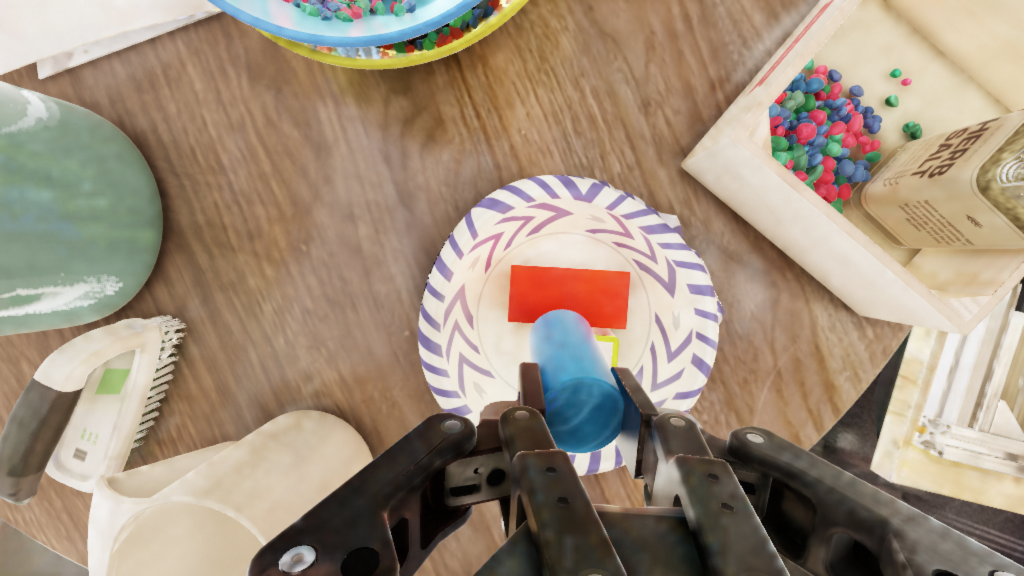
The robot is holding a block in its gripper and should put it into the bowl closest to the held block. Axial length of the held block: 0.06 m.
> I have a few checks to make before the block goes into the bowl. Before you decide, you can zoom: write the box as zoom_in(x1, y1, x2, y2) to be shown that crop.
zoom_in(230, 30, 730, 530)
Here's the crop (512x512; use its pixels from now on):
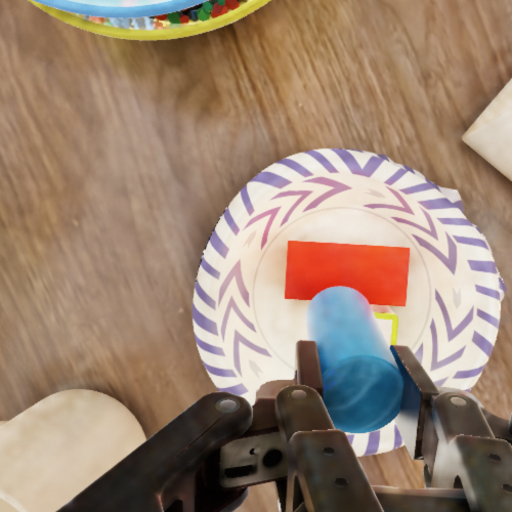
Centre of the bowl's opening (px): (341, 308)
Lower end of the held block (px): (338, 316)
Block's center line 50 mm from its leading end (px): (355, 378)
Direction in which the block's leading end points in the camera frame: [-0.01, -0.31, 0.95]
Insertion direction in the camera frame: [0.05, -0.08, 1.00]

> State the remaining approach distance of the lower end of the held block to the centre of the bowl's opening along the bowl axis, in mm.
Can't tell exactly when looking along the axis: probably 3 to 27 mm. A side view would help.
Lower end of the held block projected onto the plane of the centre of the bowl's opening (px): (336, 309)

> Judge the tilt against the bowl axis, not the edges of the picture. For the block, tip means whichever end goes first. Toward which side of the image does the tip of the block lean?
Left

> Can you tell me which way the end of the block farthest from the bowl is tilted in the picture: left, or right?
Right

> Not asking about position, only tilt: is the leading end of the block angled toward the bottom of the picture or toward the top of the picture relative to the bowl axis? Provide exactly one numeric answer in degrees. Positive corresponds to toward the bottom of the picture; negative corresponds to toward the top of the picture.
-14

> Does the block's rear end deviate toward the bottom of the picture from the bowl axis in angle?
Yes

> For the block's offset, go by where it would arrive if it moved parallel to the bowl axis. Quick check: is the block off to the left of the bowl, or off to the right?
It's off to the left.

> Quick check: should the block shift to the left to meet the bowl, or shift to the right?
It should shift to the right.
